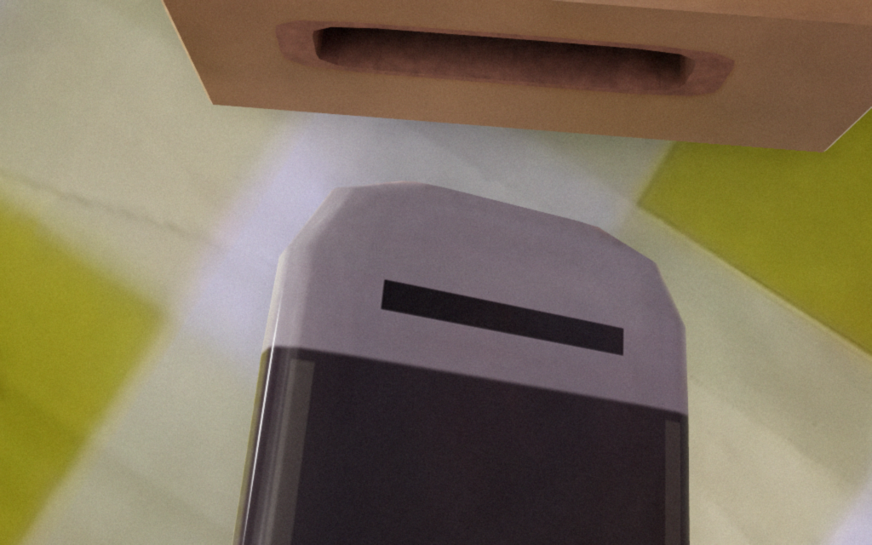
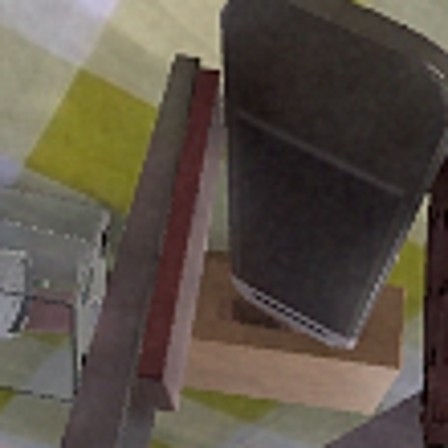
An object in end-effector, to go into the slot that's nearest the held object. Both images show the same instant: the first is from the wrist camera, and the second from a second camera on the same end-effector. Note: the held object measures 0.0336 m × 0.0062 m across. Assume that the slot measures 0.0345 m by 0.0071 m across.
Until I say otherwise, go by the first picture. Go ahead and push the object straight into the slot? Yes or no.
No. Twist the object 21° counterclockwise, as seen from its tail end. Move the object 0.6 mm left and 5.0 mm away from the camera. Then guide it straight in.
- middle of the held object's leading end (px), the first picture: (499, 212)
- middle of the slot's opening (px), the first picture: (502, 59)
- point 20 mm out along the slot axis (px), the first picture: (489, 267)
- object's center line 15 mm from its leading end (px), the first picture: (487, 398)
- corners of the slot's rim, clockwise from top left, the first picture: (309, 22), (702, 53), (678, 93), (318, 65)
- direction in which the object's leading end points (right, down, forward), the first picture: [0.09, -0.94, 0.32]
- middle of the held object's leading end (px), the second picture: (292, 315)
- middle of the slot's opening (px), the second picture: (292, 318)
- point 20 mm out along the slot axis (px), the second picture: (296, 292)
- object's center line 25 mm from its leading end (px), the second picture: (299, 281)
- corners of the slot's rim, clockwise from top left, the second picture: (232, 296), (356, 314), (354, 339), (228, 321)
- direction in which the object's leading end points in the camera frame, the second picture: [-0.03, 0.47, 0.88]
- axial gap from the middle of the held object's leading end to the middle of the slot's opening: 16.9 mm
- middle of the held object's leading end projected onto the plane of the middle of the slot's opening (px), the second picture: (289, 335)
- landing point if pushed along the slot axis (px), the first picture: (510, 28)

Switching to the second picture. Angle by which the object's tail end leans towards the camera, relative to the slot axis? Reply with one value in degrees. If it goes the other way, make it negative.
1

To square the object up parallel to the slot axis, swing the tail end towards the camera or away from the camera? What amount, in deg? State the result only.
1° away
